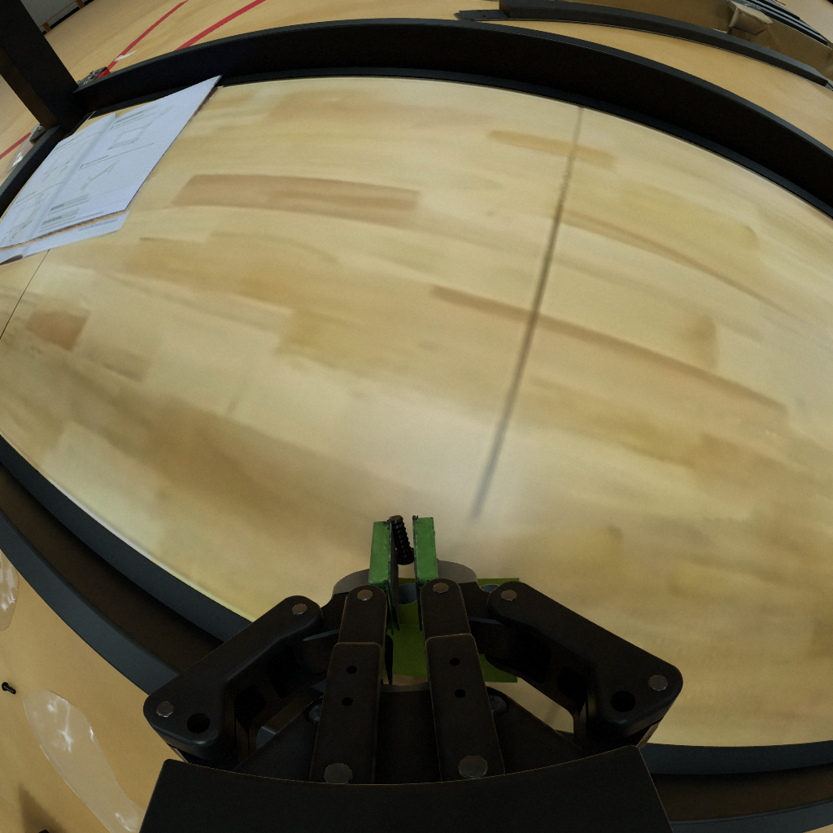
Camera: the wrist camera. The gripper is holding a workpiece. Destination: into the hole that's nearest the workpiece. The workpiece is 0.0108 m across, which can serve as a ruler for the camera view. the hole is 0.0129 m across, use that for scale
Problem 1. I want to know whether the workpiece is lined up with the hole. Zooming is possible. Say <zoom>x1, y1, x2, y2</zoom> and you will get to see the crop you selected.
<zoom>360, 510, 490, 640</zoom>
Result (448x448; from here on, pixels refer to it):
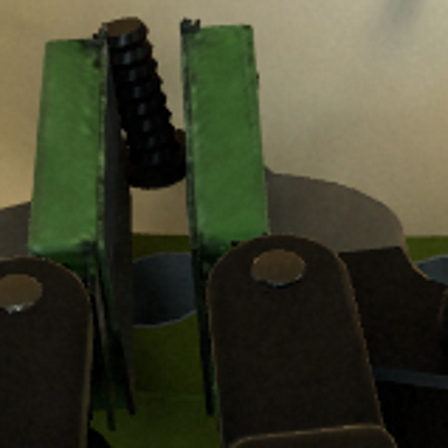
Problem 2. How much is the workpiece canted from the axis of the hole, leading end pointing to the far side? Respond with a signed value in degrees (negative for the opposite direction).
-6.4
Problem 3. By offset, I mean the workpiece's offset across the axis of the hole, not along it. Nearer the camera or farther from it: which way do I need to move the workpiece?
Nearer the camera.
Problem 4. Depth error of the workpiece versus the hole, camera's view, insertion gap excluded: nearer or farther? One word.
farther
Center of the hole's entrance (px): (158, 288)
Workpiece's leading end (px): (162, 177)
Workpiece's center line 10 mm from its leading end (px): (140, 102)
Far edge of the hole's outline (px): (150, 256)
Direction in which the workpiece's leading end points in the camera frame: [0.23, 0.96, 0.15]
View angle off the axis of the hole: 51.7°
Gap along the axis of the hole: 11 mm
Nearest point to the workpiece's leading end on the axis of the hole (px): (137, 212)
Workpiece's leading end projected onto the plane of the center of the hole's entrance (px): (182, 253)
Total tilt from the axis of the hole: 6.5°
